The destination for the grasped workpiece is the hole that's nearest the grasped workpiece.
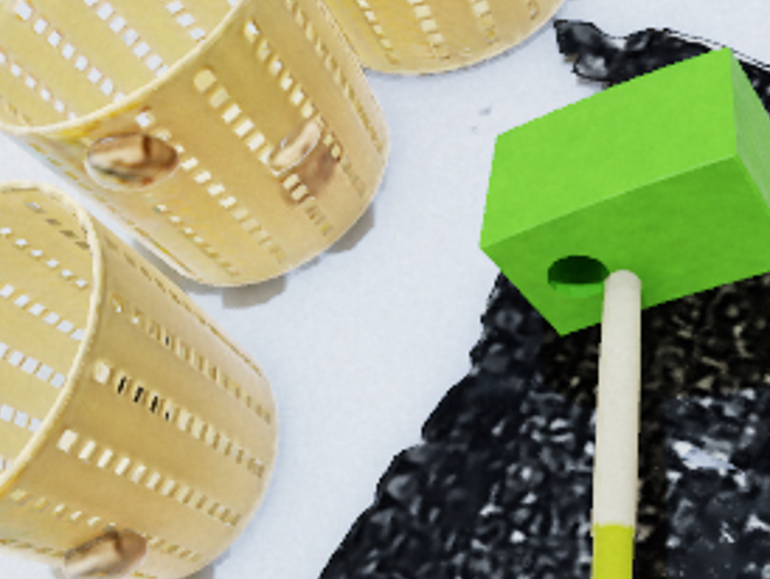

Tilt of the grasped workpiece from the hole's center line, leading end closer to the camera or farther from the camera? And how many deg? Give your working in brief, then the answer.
Leading end at [623, 279]
50 mm back along its center line: [615, 472]
If it were straight, that would be at [616, 474]
The difference has a component of 1.9 px closer to the camera
At about 3.08 px/mm, that's 1.9 / 3.08 = 0.6 mm
Its back end leans asin(0.6 / 50) = 1° that way, so its leading end points farther from the camera
Final answer: Farther, 1°
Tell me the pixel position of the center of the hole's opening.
[578, 276]
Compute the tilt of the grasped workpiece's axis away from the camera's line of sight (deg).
44°
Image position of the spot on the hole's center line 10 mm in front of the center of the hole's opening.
[576, 310]
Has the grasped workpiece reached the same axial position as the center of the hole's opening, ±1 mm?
Yes
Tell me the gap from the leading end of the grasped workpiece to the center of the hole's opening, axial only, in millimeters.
0.5 mm
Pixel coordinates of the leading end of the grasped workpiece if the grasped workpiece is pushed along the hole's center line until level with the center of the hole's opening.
[623, 277]
